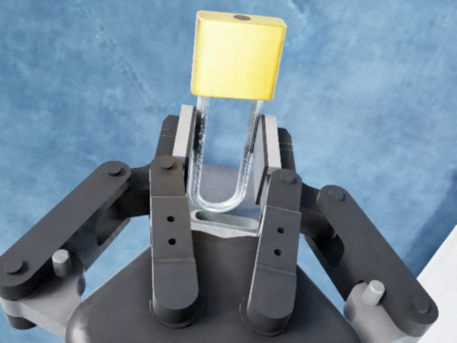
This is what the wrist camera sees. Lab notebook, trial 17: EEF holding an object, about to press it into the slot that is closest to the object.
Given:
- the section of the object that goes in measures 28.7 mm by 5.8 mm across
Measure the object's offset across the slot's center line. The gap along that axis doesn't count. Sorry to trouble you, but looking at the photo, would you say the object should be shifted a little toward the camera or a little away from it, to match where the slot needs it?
toward

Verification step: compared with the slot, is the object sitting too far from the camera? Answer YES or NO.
YES

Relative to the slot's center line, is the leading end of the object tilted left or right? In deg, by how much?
Right, 1°

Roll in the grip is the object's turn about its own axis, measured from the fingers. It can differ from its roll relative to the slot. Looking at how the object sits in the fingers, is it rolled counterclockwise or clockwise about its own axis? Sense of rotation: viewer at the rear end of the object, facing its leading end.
Counterclockwise

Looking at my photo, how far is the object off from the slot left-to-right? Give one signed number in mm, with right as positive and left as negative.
-5.8 mm

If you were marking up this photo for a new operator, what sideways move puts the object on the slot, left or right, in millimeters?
Right, 5.8 mm

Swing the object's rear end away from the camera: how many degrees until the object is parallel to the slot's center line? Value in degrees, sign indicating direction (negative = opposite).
0

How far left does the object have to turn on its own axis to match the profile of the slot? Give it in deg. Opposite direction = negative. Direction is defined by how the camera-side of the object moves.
+11

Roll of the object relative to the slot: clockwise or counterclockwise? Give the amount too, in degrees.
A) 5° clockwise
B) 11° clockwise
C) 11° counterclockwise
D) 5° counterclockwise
C

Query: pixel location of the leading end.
x=214, y=212

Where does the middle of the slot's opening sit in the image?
x=224, y=219

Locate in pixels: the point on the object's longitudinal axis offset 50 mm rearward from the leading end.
x=226, y=126

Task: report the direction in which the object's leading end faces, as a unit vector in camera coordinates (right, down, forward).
[-0.12, 0.83, 0.55]

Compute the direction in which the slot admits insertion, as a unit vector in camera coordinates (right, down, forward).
[-0.13, 0.82, 0.56]

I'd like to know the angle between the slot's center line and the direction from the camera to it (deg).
50°

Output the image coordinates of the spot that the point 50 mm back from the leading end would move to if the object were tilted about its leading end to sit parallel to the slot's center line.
x=227, y=127

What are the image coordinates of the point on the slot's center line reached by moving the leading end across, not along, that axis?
x=225, y=216

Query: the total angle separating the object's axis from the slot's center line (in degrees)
1°
